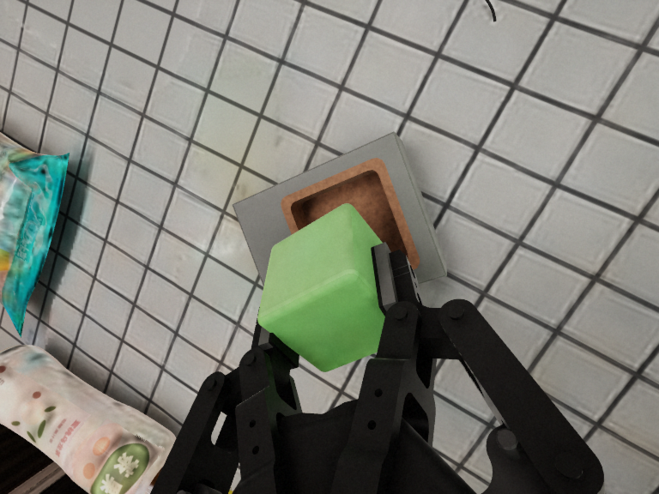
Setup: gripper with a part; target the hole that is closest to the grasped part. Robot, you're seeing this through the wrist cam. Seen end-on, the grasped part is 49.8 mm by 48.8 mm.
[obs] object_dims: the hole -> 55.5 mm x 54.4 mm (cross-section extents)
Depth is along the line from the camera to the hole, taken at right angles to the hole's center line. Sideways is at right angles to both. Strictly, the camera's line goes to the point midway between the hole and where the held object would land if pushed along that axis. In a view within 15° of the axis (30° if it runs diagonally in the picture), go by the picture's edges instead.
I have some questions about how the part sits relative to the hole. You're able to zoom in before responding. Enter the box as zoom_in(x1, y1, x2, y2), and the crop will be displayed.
zoom_in(210, 110, 460, 360)
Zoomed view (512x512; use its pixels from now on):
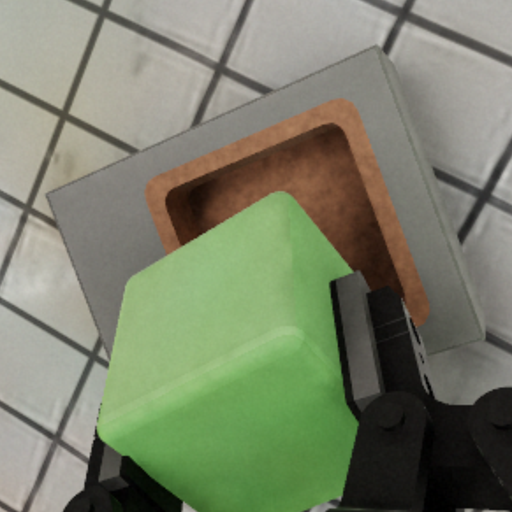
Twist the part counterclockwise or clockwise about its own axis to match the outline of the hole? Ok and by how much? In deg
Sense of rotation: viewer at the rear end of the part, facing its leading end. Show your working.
Across its leading end, its midline runs from (183, 333) to (337, 250)
Matched to the hole, that would run from (175, 323) to (344, 261)
So it's rolled about 9° counterclockwise
Answer: 9° clockwise
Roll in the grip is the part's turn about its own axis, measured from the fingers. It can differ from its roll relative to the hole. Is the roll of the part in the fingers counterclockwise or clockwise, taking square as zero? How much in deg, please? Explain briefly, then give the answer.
Across its leading end, its midline runs from (183, 333) to (337, 250)
Square in the fingers, that would run from (175, 324) to (344, 260)
So it's rolled about 9° counterclockwise
Answer: 9° counterclockwise
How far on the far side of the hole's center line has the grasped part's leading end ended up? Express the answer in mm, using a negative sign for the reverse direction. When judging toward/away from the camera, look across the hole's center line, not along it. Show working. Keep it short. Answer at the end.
Leading end at (256, 293), hole at (280, 249)
Gap along the axis ≈ 17.8 mm
Pushed straight in, it lands at (274, 283)
Its miss has a component of 20.3 px to the far side
Scale that way ≈ 3.44 px/mm
Offset = 20.3 / 3.44 = 5.9 mm
Answer: 5.9
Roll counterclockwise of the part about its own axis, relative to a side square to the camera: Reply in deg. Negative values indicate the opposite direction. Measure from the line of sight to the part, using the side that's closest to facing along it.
35
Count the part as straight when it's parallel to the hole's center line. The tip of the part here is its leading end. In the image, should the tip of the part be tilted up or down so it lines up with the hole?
down
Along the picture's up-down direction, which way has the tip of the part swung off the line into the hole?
Upward
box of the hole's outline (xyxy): [160, 117, 410, 368]
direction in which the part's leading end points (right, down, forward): [0.01, -0.63, 0.77]
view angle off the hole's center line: 16°
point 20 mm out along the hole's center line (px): (260, 257)
